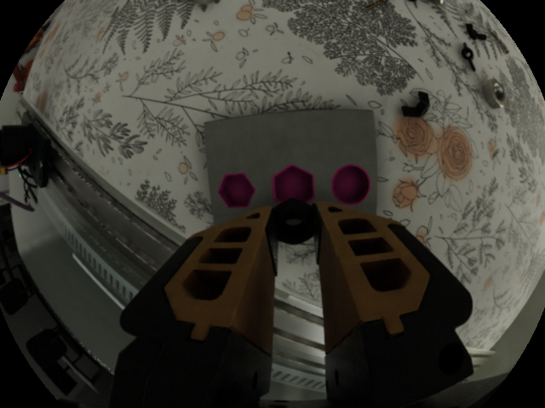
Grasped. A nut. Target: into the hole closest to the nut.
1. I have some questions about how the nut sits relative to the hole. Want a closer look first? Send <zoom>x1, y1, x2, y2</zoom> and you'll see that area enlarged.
<zoom>190, 120, 330, 260</zoom>
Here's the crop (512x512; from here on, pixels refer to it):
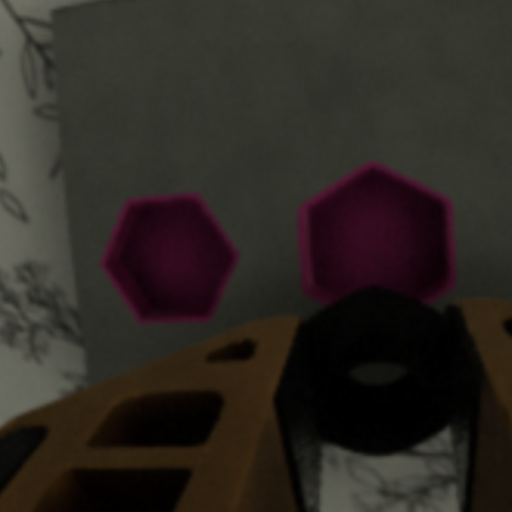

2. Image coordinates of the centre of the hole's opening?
(376, 247)

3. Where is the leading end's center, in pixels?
(375, 348)

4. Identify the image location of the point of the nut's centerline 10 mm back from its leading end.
(377, 400)

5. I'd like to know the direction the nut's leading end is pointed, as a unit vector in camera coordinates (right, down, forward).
[0.05, -0.56, 0.83]

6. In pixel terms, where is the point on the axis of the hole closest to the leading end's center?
(374, 266)

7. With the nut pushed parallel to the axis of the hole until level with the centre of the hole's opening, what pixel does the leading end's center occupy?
(377, 316)

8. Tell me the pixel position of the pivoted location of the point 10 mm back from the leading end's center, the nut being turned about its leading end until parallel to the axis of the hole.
(373, 371)

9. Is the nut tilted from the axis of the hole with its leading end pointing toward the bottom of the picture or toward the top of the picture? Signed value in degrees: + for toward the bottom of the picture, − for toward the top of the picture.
-21

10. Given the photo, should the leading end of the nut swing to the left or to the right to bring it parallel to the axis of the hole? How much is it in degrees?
right, 3°

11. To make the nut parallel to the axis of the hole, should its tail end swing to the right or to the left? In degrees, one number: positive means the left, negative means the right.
+3

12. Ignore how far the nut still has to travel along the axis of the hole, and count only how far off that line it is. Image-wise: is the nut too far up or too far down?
Too far down

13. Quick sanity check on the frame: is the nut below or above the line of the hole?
Below
